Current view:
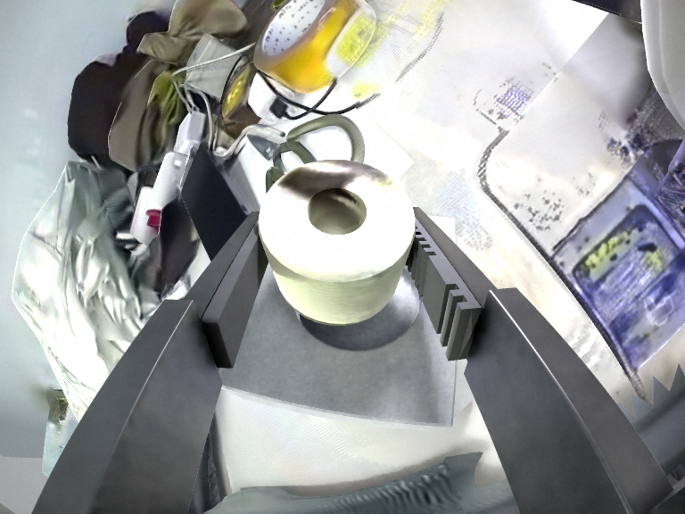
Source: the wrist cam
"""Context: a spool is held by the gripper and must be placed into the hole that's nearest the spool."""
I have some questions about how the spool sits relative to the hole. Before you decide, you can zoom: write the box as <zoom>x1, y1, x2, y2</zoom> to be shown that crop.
<zoom>170, 180, 470, 480</zoom>
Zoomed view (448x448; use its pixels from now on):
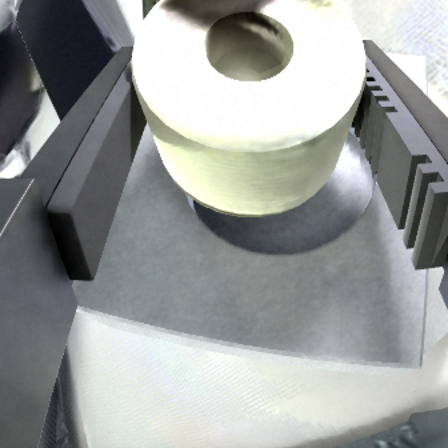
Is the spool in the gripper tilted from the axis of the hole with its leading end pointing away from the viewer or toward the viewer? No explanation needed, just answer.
away
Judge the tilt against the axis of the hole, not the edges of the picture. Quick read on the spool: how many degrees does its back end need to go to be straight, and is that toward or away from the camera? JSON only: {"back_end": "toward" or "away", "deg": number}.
{"back_end": "away", "deg": 4}
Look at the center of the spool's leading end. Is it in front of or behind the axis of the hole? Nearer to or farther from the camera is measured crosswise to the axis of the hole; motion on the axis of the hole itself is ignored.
behind
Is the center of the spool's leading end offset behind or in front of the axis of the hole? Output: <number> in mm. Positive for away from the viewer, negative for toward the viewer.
5.4
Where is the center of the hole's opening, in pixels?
(278, 158)
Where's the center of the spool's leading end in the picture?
(250, 130)
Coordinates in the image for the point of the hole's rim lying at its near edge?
(295, 254)
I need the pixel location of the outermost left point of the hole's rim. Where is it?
(180, 174)
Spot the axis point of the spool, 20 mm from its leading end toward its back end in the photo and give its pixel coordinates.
(249, 78)
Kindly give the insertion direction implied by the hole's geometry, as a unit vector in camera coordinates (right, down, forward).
[0.10, 0.57, 0.81]
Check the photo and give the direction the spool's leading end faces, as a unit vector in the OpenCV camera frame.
[-0.01, 0.53, 0.85]
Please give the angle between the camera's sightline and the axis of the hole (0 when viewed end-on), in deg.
30
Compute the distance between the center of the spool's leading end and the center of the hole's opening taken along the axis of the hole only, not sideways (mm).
5.5
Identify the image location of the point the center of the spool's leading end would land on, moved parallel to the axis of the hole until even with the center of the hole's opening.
(252, 143)
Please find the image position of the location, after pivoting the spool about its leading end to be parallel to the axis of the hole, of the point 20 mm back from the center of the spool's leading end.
(238, 73)
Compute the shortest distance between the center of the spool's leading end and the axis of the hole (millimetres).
7.6
